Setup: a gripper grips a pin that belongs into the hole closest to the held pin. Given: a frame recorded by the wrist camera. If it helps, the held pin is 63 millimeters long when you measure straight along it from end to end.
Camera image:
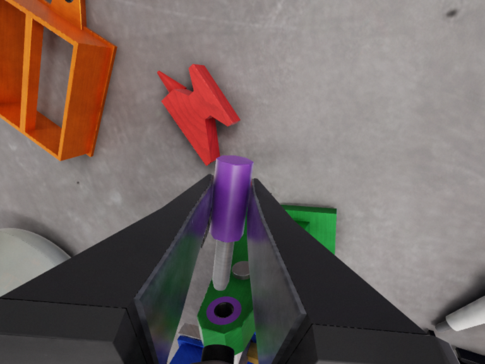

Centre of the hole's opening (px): [223, 309]
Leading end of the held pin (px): [219, 286]
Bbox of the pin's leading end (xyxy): [213, 281, 226, 291]
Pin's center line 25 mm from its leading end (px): [225, 241]
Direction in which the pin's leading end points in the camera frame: [-0.13, 0.94, 0.32]
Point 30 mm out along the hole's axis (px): [216, 260]
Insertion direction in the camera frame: [0.09, 0.94, 0.32]
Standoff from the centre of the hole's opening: 17.0 mm
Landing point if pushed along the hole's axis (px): [224, 314]

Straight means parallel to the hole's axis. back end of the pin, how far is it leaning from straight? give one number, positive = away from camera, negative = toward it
-2.8°

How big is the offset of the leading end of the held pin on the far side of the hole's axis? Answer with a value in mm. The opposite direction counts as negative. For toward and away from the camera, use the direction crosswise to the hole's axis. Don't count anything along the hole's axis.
-2.8

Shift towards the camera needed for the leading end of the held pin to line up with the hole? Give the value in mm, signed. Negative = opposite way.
-2.8

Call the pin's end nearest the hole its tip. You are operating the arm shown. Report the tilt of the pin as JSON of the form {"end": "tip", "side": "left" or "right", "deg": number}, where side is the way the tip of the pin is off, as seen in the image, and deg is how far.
{"end": "tip", "side": "left", "deg": 12.3}

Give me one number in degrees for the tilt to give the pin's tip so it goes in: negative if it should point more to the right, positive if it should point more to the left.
-12.3°
